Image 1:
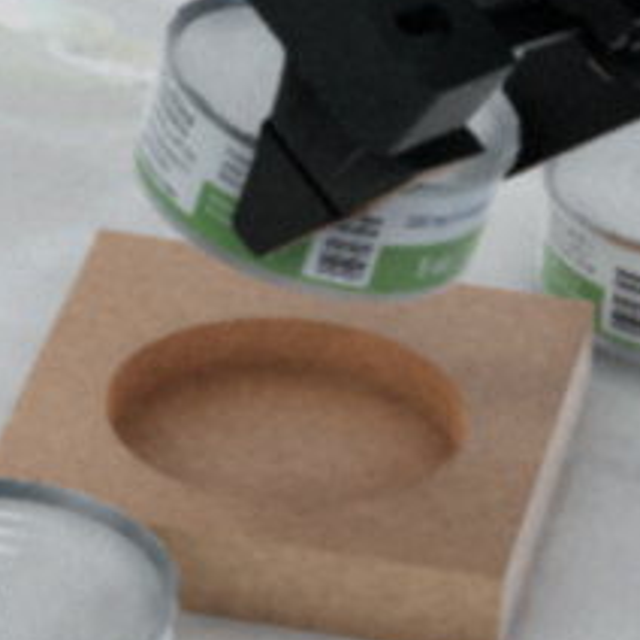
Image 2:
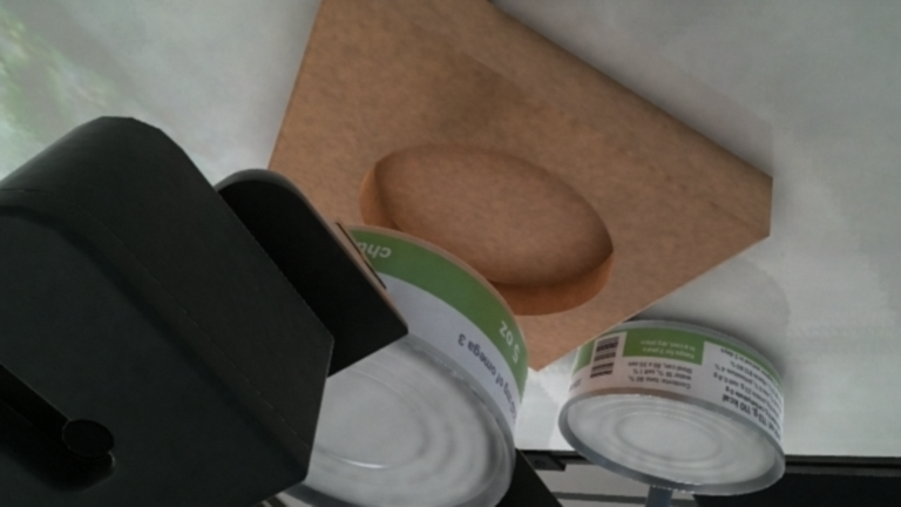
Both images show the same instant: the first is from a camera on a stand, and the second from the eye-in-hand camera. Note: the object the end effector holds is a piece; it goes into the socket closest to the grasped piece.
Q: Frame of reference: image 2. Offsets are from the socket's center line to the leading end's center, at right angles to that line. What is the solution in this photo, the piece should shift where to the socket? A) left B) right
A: B

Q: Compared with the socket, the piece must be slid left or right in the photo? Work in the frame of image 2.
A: Right

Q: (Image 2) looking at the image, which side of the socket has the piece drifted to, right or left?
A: left

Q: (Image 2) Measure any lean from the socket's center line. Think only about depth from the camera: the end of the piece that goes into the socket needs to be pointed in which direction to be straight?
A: Toward the camera

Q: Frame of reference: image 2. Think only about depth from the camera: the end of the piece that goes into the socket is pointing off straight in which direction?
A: Away from the camera

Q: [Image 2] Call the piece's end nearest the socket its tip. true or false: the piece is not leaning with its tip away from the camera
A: false
